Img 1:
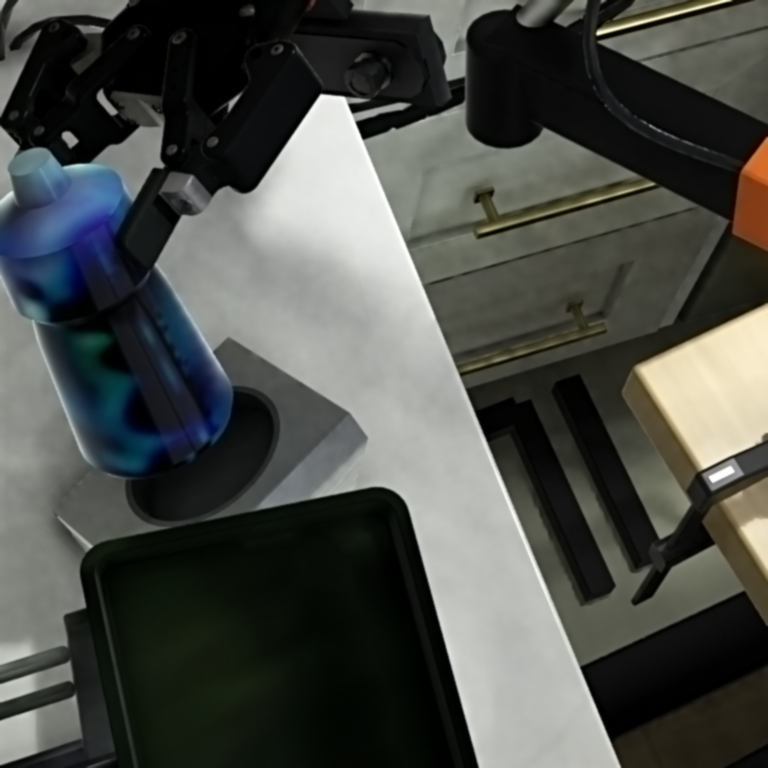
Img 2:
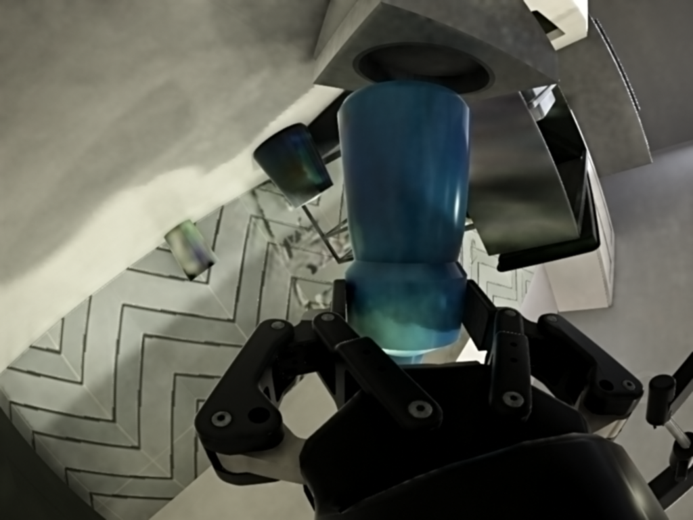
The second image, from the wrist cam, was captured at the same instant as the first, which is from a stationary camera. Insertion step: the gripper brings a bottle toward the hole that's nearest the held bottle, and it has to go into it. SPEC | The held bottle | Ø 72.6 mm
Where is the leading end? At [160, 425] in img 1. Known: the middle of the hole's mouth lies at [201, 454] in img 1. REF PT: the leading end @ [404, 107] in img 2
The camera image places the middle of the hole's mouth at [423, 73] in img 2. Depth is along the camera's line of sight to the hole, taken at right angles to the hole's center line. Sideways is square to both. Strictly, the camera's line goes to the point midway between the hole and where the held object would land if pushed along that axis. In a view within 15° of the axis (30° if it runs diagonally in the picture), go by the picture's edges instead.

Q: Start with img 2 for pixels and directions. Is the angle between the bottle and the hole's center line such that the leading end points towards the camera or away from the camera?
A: away
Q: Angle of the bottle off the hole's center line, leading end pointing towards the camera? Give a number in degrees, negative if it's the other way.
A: -8
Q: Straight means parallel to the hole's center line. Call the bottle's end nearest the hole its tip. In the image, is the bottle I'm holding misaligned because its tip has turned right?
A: No
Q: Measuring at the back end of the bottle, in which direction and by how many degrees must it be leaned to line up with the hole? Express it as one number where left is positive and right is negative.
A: +7°
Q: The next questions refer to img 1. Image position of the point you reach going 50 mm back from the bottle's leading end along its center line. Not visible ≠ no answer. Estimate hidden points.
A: [118, 341]
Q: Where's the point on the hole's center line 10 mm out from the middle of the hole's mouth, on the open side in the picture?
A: [190, 441]
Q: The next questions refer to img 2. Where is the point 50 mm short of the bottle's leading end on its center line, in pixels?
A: [406, 196]
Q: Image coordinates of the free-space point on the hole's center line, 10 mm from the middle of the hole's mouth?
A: [422, 89]
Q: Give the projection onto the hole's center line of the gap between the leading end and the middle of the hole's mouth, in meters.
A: 0.022 m
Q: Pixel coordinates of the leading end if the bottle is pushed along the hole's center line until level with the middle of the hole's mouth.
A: [407, 72]
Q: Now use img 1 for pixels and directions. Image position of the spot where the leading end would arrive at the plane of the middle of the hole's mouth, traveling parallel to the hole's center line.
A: [185, 455]
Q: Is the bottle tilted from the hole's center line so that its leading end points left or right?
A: left
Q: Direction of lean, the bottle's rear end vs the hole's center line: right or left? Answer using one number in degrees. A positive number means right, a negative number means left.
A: 10
